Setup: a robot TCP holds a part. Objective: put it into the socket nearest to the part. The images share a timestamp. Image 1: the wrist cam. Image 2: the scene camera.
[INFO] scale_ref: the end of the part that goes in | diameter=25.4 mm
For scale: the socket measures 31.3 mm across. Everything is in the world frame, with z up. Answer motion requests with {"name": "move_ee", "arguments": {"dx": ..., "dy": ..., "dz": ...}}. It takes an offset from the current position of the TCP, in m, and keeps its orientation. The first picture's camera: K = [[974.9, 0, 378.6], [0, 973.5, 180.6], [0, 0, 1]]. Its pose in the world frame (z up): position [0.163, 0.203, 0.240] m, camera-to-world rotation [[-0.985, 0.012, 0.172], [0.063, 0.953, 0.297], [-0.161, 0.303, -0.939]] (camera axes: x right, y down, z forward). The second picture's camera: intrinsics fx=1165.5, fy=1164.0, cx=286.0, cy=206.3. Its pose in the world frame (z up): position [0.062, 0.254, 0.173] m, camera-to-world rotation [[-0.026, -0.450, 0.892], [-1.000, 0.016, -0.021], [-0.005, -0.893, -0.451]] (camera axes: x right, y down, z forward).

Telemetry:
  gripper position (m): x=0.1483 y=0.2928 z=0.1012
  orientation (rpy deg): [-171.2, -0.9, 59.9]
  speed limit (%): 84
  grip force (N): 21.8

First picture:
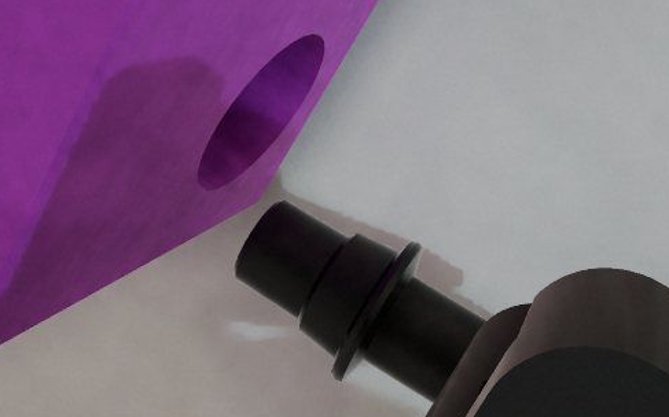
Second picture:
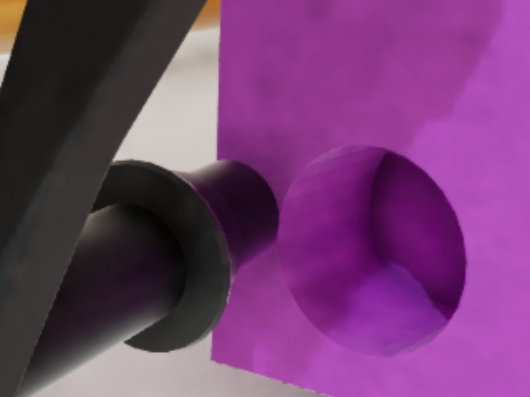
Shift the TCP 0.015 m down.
{"name": "move_ee", "arguments": {"dx": 0.0000, "dy": 0.0000, "dz": -0.0150}}
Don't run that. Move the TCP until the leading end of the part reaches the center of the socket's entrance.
{"name": "move_ee", "arguments": {"dx": -0.0008, "dy": -0.0189, "dz": -0.0068}}
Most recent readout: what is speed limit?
84%
